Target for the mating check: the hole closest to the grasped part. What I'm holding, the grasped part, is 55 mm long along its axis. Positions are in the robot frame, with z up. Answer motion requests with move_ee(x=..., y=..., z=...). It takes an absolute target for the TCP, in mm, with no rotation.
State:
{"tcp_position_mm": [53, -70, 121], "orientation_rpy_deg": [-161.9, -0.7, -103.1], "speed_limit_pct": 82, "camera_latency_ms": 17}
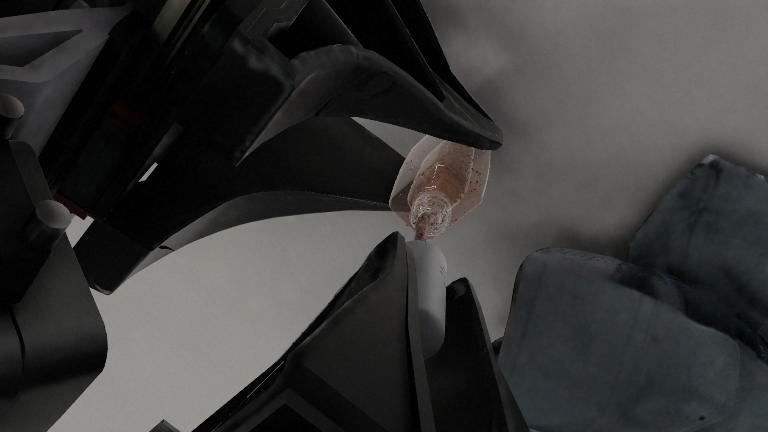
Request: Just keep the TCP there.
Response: move_ee(x=53, y=-70, z=121)

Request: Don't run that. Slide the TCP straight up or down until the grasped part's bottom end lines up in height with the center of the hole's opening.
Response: move_ee(x=53, y=-70, z=118)

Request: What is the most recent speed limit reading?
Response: 82%
